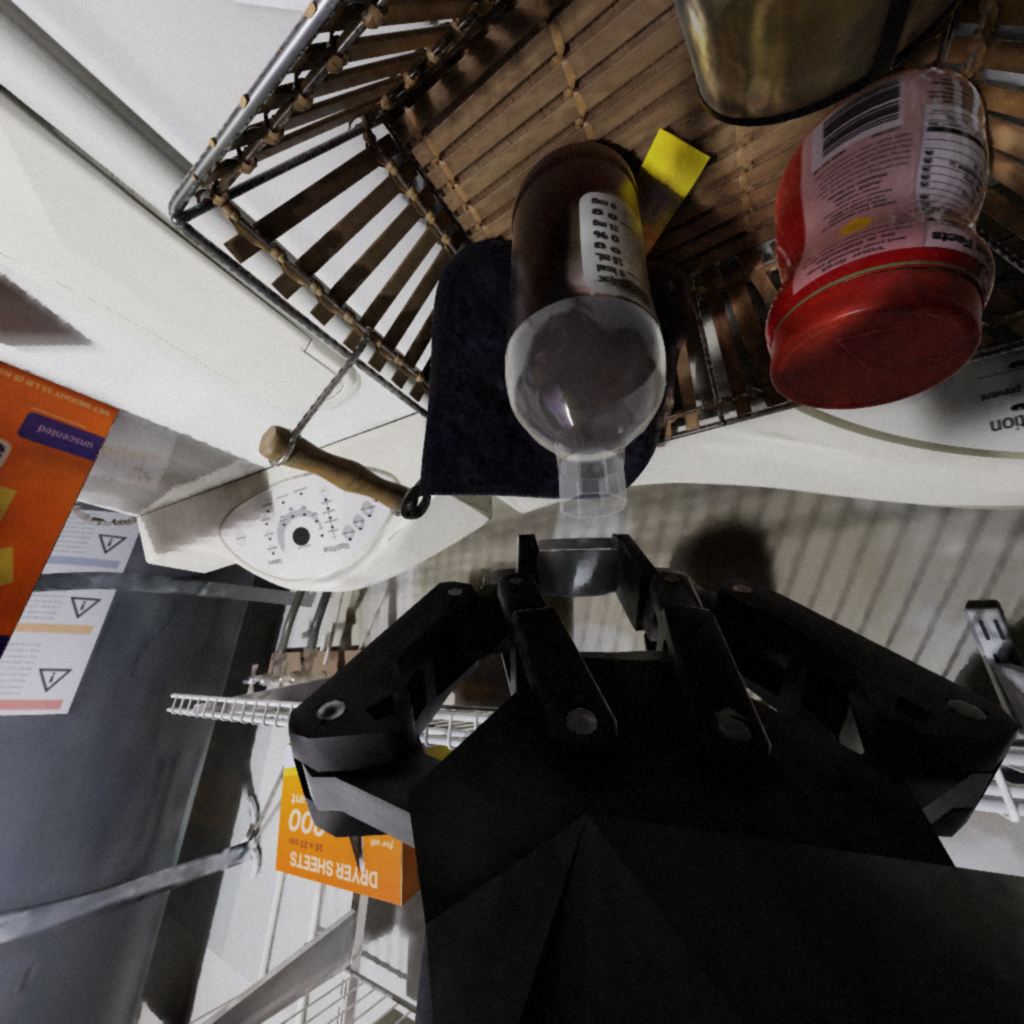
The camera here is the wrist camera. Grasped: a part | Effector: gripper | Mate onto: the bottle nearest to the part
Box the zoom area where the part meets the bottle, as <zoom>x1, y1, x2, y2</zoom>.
<zoom>510, 450, 700, 640</zoom>
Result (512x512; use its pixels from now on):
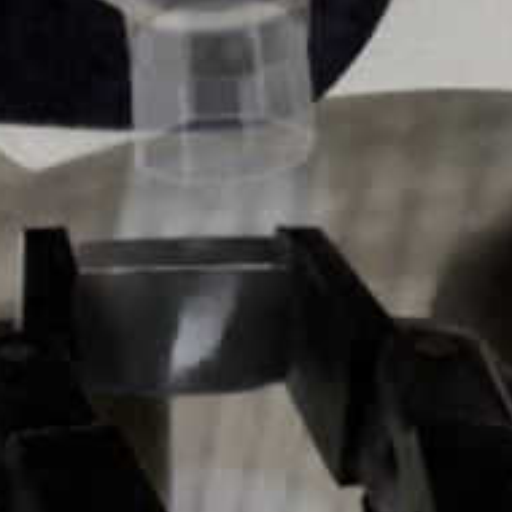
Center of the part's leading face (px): [180, 239]
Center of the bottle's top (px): [222, 152]
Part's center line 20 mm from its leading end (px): [186, 379]
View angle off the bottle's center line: 67°
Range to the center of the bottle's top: 15.5 cm
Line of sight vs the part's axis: 89°
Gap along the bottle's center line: 10.7 mm
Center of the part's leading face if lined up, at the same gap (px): [227, 222]
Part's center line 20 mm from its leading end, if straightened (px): [187, 377]
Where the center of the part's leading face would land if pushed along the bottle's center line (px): [177, 171]
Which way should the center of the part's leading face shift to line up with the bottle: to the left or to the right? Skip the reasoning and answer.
Right
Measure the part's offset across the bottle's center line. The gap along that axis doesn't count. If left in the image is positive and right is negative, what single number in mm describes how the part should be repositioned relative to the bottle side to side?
-6.6 mm
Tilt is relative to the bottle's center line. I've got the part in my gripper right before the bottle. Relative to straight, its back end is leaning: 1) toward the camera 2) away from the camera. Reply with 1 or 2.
2
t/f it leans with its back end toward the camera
false
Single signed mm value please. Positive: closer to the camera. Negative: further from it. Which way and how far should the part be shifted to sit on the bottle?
6.2
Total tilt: 18°
